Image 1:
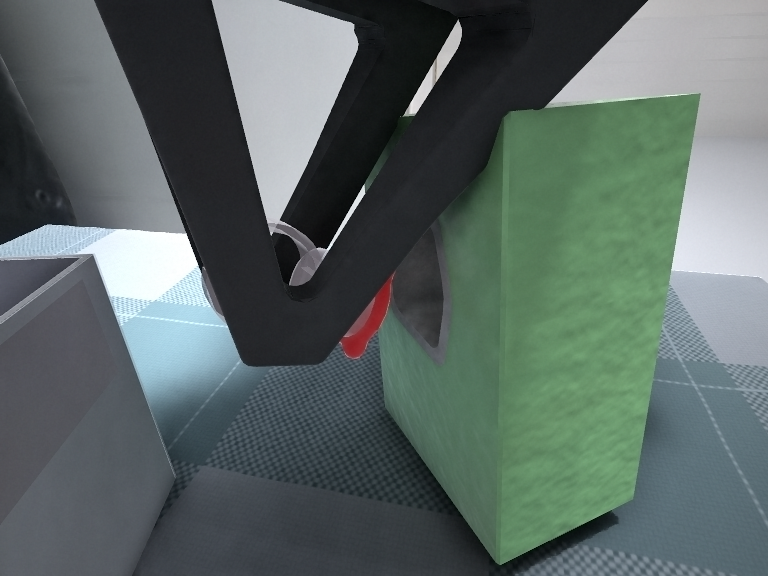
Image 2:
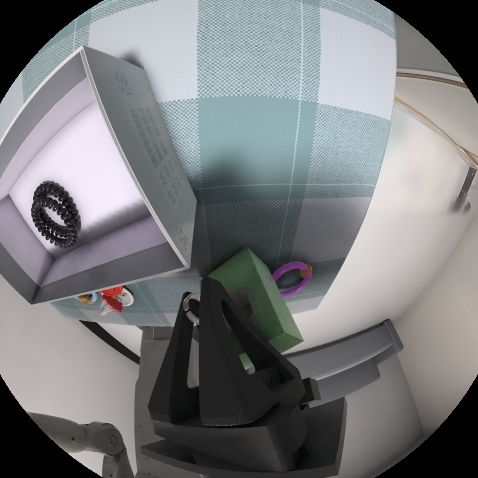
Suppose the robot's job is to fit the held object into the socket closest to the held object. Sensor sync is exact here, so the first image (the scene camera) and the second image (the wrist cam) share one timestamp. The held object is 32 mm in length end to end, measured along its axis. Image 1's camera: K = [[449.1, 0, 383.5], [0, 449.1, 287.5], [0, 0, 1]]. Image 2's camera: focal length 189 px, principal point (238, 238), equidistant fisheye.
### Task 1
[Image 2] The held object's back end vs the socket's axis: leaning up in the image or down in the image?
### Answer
Down
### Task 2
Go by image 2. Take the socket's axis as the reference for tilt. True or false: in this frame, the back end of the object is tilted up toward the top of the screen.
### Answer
False
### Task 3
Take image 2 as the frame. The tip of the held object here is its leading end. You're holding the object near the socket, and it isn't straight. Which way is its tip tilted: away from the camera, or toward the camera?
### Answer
away
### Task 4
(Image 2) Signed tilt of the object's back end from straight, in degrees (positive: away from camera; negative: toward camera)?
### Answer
-16°
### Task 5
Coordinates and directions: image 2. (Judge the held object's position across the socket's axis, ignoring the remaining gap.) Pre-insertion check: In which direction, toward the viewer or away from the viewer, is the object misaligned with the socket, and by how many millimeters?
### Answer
Away from the viewer, 2 mm
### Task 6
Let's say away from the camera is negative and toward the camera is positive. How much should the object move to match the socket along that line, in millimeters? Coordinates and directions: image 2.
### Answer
+2 mm
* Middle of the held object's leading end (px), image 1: (362, 298)
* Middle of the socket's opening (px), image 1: (414, 278)
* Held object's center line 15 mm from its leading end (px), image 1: (298, 284)
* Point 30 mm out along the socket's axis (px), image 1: (276, 309)
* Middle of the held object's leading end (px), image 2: (222, 303)
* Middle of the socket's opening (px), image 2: (235, 310)
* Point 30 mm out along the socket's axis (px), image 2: (206, 293)
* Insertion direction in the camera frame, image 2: [0.59, 0.57, 0.57]
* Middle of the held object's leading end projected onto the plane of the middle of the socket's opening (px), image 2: (233, 309)
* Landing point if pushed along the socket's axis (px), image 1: (417, 285)
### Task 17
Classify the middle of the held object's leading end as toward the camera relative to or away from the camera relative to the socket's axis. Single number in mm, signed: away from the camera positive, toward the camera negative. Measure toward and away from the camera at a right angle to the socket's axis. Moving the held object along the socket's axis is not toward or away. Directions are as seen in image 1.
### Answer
-1
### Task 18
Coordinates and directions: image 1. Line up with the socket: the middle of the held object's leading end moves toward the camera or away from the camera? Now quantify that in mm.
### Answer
Away, 1 mm
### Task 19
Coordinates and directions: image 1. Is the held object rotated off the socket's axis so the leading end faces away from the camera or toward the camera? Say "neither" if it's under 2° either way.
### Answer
Away
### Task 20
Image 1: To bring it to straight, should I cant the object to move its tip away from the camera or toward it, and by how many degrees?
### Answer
Tip toward the camera, 22°
